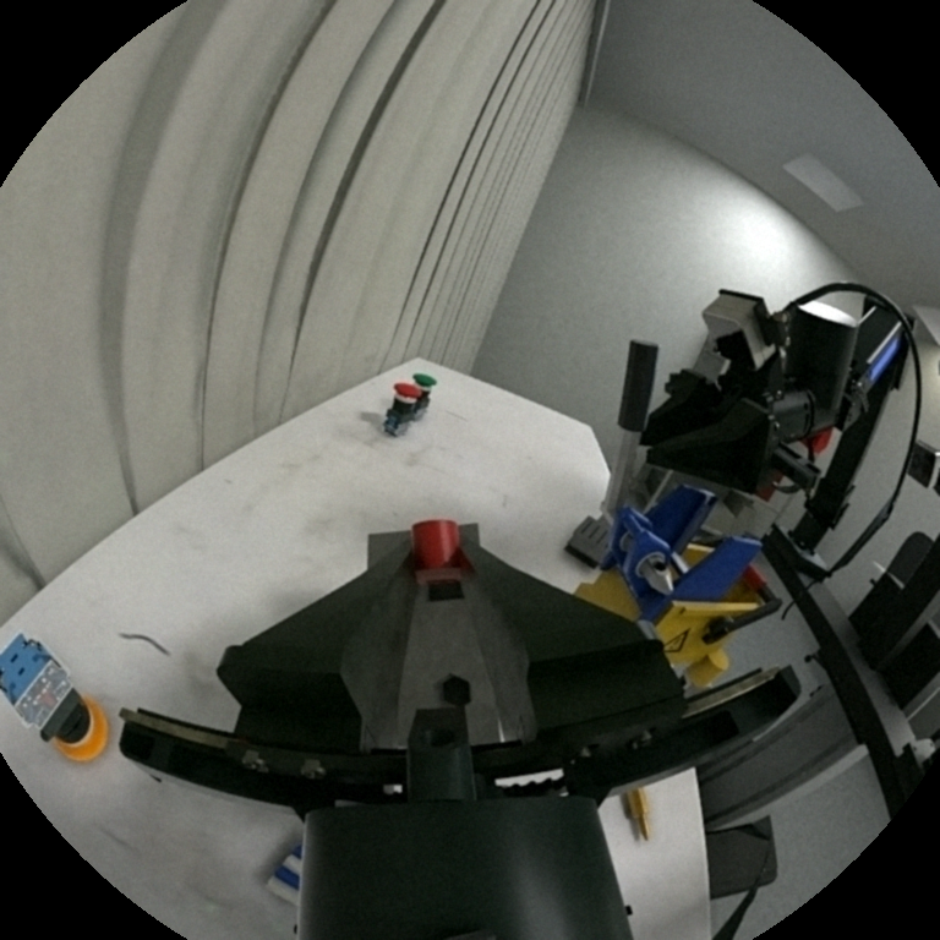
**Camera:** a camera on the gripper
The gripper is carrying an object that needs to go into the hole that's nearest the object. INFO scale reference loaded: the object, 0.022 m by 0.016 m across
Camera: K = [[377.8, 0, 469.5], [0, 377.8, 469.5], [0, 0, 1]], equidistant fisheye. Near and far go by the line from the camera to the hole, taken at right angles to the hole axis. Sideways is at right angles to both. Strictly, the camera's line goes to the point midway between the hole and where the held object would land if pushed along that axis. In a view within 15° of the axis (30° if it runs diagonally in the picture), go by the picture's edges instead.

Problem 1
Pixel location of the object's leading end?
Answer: (440, 566)
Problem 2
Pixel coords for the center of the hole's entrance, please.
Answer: (443, 581)
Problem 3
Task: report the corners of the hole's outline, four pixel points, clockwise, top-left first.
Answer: (417, 565), (467, 560), (471, 598), (418, 602)
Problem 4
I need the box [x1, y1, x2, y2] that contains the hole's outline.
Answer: [417, 560, 471, 602]
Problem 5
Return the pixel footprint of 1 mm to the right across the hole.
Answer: 2.1
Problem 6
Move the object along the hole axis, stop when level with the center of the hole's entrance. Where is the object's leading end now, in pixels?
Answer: (442, 569)
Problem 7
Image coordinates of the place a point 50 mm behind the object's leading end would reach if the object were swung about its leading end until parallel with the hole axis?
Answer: (417, 525)
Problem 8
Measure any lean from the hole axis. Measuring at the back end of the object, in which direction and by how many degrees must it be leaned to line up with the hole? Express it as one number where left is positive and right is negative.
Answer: +1.8°
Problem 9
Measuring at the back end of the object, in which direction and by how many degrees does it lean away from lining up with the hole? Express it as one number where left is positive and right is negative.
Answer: -1.8°
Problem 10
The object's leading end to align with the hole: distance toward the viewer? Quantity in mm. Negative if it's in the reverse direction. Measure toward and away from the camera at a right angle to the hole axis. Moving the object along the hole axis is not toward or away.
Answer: 5
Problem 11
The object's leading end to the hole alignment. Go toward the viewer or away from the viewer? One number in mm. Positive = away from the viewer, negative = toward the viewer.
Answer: -5
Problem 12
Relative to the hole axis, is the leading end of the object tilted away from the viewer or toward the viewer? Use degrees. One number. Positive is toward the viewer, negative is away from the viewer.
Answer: -12.0
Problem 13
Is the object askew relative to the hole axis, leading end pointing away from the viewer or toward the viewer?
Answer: away
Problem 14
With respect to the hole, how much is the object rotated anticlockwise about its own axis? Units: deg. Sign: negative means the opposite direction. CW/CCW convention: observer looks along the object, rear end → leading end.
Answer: 0.4
